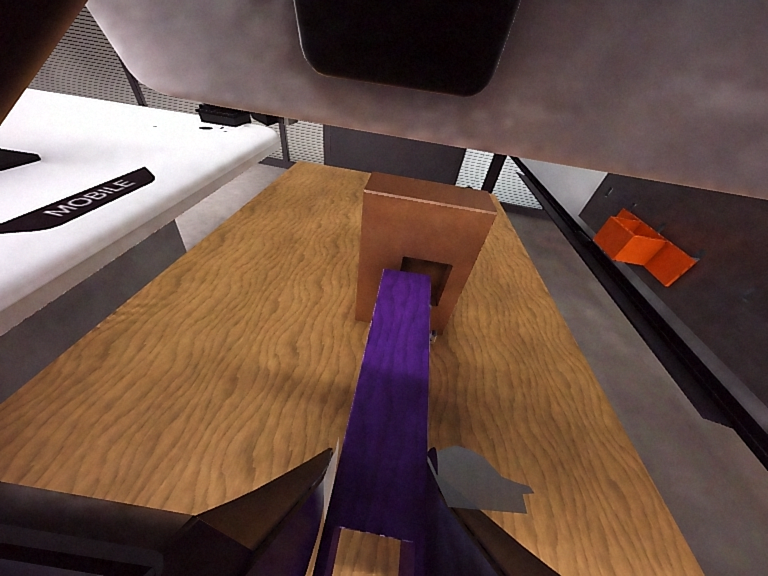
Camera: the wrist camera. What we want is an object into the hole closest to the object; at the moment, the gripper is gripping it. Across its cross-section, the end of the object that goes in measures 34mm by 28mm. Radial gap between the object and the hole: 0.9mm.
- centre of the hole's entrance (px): [421, 283]
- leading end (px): [403, 291]
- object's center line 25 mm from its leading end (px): [399, 322]
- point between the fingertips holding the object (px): [378, 470]
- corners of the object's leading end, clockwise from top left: [383, 267], [431, 274], [421, 312], [380, 306]
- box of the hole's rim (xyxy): [393, 256, 453, 306]
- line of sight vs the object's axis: 44°
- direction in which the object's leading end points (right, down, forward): [0.14, -0.68, 0.72]
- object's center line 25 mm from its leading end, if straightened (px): [400, 321]
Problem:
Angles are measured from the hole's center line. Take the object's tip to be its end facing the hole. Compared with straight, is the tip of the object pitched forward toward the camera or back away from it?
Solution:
The tip is pitched forward toward the camera.
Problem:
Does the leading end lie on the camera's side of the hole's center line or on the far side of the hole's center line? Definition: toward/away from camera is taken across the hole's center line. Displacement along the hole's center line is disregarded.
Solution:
far side
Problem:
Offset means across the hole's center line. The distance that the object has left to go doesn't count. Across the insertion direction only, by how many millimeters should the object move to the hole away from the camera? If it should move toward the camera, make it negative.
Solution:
-3.9 mm
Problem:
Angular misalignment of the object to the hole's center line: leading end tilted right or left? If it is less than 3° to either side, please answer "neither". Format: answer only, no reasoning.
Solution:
neither
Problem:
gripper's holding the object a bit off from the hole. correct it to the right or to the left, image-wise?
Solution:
to the right
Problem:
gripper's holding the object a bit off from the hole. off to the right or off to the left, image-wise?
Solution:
to the left
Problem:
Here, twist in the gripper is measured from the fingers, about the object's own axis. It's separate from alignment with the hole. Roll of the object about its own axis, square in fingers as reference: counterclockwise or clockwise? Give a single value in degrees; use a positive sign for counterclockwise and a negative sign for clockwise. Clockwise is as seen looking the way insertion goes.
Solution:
3
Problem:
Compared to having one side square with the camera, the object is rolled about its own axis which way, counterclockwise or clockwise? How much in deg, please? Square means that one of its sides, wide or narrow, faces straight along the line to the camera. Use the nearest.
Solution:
2° clockwise
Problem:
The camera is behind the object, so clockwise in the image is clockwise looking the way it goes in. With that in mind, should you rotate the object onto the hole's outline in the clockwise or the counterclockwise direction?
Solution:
Rotate it in the clockwise direction.
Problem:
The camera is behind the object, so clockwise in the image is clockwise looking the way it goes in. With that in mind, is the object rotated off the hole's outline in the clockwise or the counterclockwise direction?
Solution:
It's rotated off in the counterclockwise direction.
